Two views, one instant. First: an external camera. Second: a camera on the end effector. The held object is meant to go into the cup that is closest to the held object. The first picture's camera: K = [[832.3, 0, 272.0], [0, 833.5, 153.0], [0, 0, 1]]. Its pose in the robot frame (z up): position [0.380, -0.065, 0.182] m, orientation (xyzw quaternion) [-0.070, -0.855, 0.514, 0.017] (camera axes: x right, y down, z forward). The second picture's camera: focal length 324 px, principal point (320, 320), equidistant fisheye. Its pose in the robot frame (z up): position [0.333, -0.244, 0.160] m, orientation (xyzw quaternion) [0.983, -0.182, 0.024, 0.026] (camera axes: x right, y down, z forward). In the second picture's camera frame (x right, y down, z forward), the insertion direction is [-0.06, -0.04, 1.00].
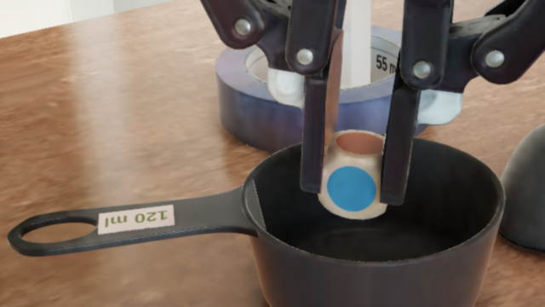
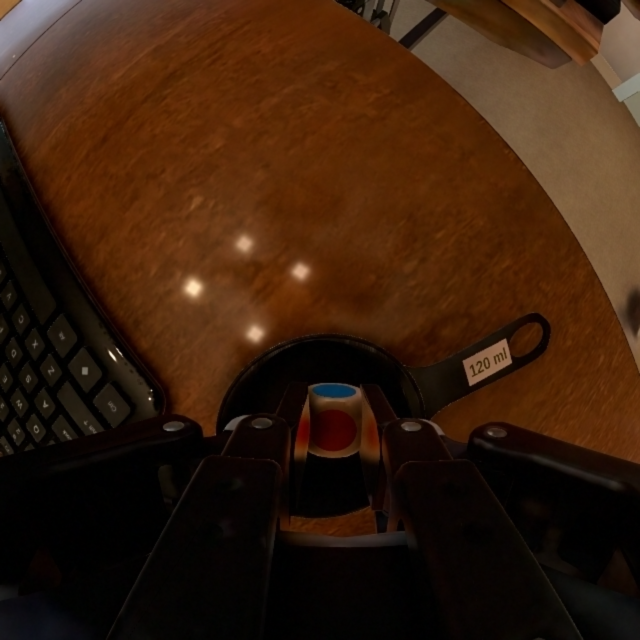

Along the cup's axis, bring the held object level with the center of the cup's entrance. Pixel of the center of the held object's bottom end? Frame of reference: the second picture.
(332, 405)

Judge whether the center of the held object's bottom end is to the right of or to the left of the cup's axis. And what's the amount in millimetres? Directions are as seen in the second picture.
Right, 7 mm

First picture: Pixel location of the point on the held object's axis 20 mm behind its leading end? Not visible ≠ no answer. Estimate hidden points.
(360, 146)

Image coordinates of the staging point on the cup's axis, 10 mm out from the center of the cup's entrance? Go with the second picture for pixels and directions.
(323, 448)

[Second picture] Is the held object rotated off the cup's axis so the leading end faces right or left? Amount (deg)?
Right, 5.8°

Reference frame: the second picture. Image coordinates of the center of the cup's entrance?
(321, 437)

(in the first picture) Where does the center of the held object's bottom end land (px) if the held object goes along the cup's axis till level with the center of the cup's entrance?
(353, 211)

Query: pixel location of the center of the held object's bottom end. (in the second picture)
(332, 408)

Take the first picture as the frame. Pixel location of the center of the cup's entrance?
(371, 190)

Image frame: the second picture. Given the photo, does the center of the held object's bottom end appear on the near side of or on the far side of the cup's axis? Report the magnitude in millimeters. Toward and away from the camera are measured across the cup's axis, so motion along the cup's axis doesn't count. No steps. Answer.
Near side, 12 mm

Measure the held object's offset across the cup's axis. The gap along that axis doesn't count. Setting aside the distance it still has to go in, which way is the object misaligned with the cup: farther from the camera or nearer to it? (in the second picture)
Nearer

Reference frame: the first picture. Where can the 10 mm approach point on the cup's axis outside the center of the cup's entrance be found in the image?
(371, 164)

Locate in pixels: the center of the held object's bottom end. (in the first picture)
(353, 203)
